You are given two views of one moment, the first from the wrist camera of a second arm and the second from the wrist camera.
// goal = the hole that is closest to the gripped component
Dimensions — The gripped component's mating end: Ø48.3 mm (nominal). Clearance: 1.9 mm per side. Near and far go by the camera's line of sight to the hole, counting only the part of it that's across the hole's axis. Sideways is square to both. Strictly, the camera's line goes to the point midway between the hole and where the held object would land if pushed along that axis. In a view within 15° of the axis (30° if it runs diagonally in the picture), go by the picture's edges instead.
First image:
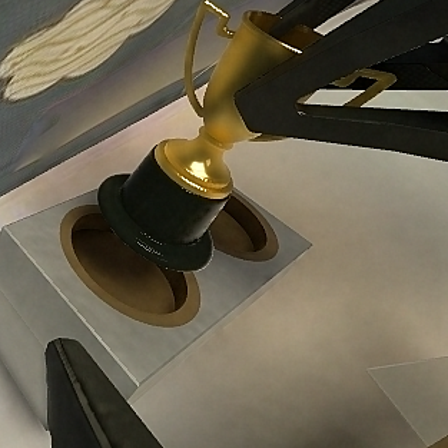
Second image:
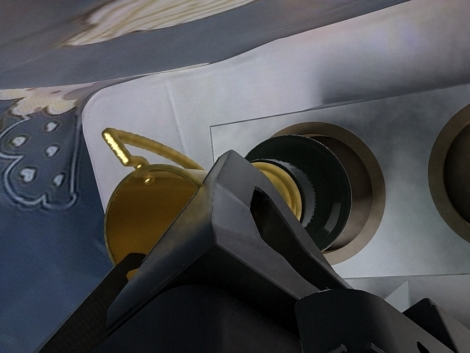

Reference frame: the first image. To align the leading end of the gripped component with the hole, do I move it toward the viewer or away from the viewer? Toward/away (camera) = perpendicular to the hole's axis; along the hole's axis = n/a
away
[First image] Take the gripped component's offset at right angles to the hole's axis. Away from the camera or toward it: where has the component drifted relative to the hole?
Toward it
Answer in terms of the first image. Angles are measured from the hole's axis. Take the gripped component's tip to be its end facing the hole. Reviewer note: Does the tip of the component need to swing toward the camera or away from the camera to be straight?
The tip needs to swing 1.8° toward the camera.
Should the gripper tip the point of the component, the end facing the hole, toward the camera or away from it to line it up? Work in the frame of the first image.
Toward the camera
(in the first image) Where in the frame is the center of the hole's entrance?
x=127, y=258
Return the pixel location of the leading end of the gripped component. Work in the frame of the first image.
x=152, y=219
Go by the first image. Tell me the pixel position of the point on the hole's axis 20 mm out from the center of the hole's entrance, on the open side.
x=147, y=229
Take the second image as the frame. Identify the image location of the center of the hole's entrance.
x=311, y=194
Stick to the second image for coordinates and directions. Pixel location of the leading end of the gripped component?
x=289, y=196
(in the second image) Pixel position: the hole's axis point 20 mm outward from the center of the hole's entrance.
x=297, y=195
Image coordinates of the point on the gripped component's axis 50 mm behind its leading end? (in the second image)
x=238, y=211
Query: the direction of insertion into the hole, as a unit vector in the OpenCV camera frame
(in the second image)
[0.40, 0.00, 0.92]
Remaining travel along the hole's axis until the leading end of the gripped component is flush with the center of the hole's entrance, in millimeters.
26.5 mm
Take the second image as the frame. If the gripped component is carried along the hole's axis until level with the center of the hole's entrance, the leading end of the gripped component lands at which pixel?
x=308, y=194
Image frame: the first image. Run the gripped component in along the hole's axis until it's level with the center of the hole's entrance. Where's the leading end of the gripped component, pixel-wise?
x=126, y=259
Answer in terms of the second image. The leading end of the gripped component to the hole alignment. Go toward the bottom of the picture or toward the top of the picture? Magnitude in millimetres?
up, 0.1 mm
